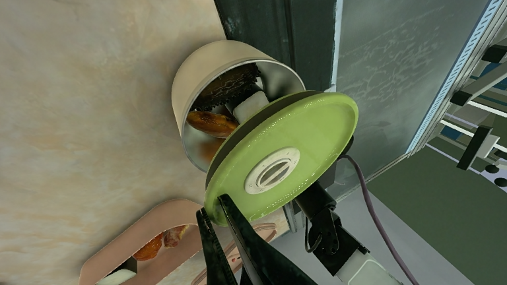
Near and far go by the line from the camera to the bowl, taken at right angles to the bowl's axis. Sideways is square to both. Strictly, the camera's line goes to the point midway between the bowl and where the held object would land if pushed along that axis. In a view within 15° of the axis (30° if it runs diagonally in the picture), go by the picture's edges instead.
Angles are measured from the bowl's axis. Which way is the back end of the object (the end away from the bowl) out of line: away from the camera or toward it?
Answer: Away from the camera
